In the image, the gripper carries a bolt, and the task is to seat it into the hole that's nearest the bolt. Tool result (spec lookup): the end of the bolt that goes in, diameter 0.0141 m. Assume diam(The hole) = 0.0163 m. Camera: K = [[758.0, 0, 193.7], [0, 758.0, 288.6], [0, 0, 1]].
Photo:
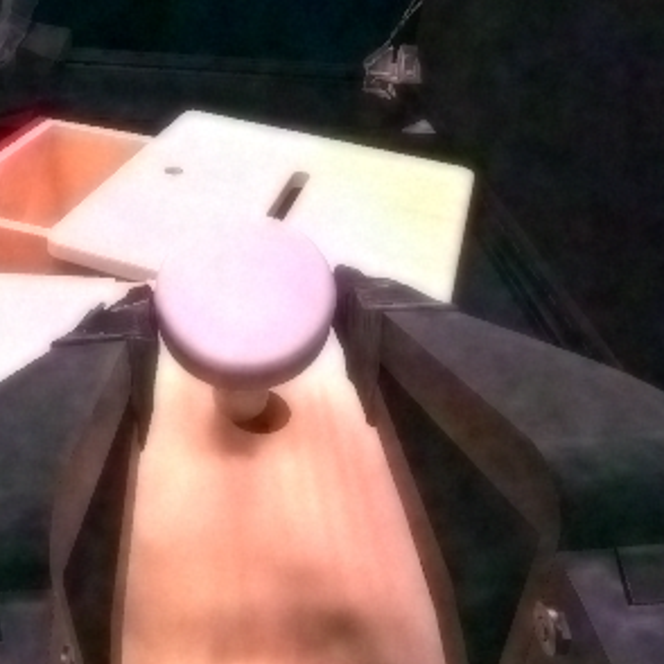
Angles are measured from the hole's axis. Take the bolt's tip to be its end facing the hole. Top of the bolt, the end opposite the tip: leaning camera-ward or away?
Camera-ward
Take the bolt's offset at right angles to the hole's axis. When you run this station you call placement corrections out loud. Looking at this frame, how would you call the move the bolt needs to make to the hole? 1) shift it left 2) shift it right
2
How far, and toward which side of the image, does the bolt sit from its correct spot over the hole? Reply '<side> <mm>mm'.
left 5.0mm
